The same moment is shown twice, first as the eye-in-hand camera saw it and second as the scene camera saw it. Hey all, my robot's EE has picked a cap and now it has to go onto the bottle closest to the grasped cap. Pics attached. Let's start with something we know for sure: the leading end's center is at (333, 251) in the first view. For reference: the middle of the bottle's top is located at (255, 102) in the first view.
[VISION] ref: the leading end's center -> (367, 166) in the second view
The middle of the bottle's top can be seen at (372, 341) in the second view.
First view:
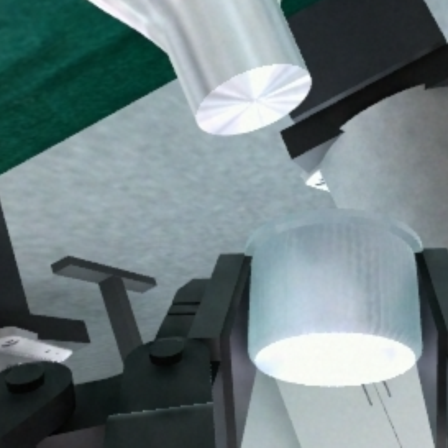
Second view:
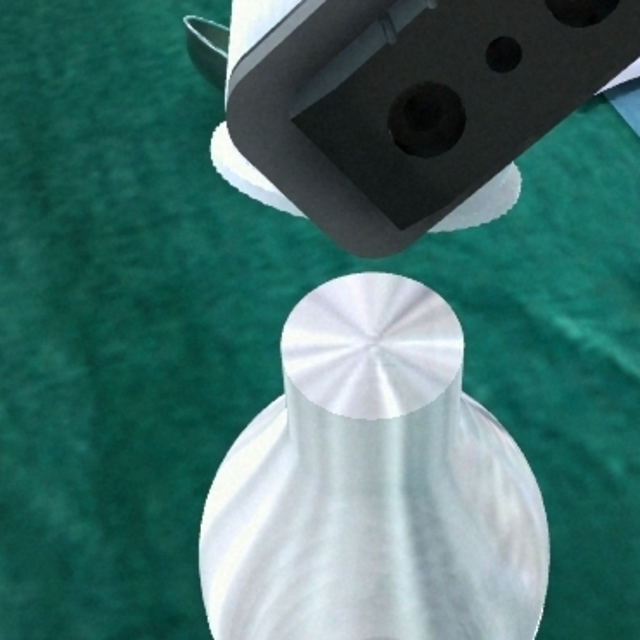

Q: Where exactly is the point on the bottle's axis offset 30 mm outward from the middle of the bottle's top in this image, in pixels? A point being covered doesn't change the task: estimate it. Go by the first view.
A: (308, 226)
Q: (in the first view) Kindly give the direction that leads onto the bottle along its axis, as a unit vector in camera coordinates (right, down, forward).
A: [-0.39, -0.85, 0.36]
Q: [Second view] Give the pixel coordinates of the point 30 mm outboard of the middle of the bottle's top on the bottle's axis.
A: (367, 192)
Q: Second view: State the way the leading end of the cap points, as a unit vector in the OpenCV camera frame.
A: [-0.15, 0.86, 0.49]
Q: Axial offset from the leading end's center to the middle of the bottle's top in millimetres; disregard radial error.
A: 36.8 mm
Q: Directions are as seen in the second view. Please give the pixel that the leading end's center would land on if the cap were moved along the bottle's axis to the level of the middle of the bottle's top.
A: (373, 356)
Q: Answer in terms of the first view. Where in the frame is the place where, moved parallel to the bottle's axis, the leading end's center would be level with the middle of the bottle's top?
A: (266, 97)
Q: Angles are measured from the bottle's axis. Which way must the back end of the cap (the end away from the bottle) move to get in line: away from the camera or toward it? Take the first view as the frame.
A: Away from the camera
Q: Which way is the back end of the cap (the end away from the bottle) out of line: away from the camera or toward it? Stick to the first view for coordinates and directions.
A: Toward it
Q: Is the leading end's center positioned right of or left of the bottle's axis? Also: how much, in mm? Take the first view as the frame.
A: 2.6 mm right
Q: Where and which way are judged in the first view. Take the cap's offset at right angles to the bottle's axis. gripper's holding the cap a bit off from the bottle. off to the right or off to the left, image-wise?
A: to the right
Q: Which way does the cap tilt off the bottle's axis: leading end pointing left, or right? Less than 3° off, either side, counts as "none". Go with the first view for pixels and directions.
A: Right
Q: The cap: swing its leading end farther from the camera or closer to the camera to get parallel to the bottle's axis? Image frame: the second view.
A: Farther
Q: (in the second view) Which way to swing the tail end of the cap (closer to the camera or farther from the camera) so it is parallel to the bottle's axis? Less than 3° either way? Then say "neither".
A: Closer
